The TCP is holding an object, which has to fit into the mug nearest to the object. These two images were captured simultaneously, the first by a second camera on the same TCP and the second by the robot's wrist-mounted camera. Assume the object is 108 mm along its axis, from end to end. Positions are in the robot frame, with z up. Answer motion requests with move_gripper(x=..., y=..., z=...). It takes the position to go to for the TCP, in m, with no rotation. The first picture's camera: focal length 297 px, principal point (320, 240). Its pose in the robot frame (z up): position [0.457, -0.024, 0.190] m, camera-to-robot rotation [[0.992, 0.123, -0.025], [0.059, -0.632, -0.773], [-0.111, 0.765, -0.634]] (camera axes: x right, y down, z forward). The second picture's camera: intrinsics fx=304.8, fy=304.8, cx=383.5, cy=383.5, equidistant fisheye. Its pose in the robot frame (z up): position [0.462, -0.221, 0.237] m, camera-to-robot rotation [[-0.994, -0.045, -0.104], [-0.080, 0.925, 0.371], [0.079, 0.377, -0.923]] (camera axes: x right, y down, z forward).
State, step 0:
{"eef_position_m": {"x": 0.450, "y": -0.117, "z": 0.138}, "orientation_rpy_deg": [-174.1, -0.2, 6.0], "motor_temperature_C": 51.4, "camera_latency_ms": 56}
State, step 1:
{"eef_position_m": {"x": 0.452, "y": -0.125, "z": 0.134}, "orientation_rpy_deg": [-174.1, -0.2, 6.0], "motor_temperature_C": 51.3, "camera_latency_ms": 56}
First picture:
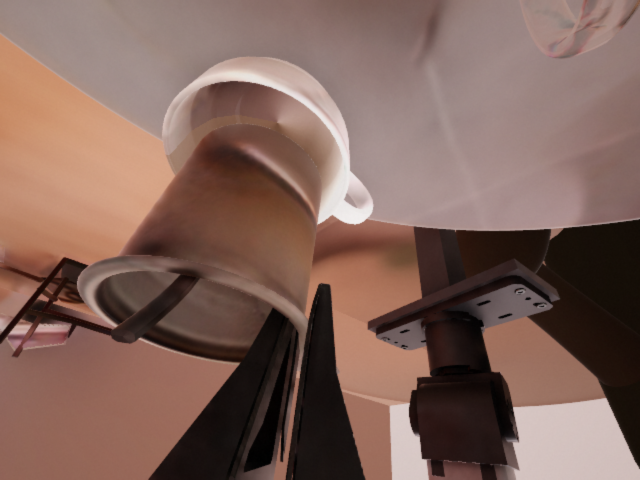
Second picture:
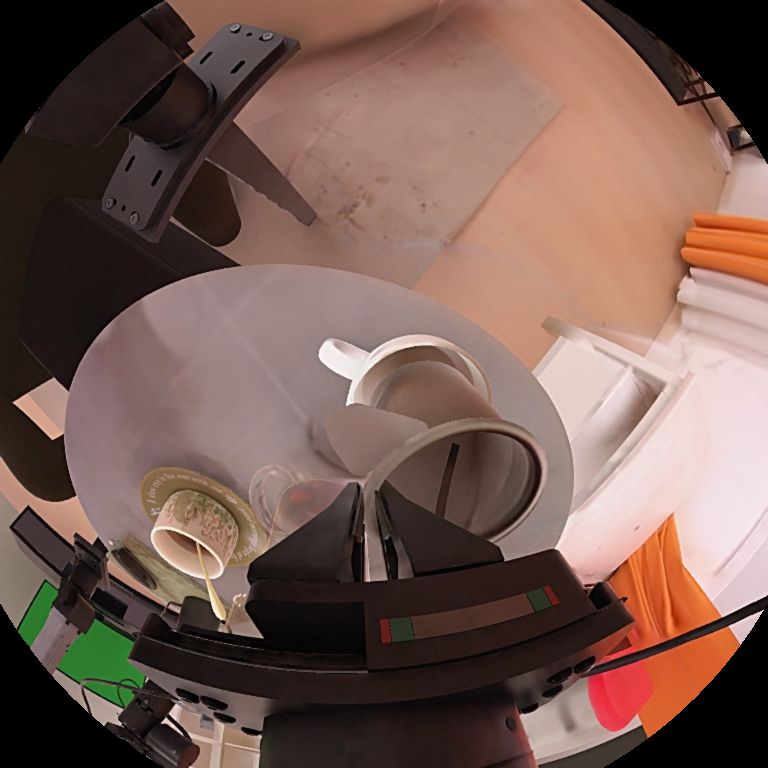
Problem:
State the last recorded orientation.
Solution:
[-174.1, -0.2, 6.0]
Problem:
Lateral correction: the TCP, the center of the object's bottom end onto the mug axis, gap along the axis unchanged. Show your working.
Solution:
Now at {"x": 0.452, "y": -0.125, "z": 0.134}
Move by {"x": -0.001, "y": 0.004, "z": 0.000}
x: 0.452 - 0.001 = 0.451
y: -0.125 + 0.004 = -0.121
z: 0.134 + 0.000 = 0.134
Answer: move_gripper(x=0.451, y=-0.121, z=0.134)
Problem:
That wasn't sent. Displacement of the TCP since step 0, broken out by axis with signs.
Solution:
{"x": 0.002, "y": -0.008, "z": -0.004}
